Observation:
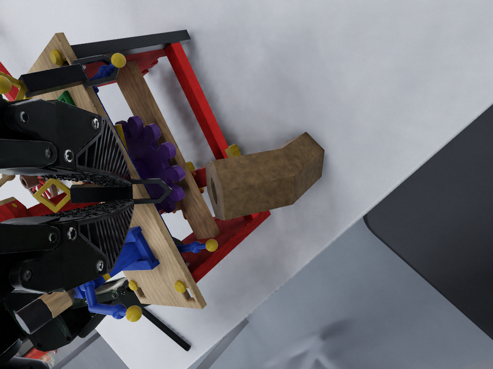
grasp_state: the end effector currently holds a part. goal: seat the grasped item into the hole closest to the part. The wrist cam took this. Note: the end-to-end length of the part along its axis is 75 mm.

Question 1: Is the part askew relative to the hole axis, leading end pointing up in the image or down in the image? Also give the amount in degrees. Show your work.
Leading end at (172, 190)
50 mm back along its center line: (83, 193)
If it were straight, that would be at (85, 207)
The difference has a component of 13.8 px up in the image
At about 1.74 px/mm, that's 13.8 / 1.74 = 7.9 mm
Its back end leans asin(7.9 / 50) = 9° that way, so its leading end points down in the image
Final answer: 9° down
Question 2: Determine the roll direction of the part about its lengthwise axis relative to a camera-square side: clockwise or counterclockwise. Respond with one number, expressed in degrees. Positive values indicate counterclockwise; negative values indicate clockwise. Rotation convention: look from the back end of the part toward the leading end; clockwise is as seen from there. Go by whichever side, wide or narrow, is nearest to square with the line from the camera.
-16
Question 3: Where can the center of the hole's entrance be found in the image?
(214, 190)
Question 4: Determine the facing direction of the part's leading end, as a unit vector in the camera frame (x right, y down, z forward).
[0.94, -0.03, 0.33]
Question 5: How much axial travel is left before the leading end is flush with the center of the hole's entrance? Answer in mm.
26.4 mm
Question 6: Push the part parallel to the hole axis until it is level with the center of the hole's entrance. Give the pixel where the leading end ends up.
(213, 182)
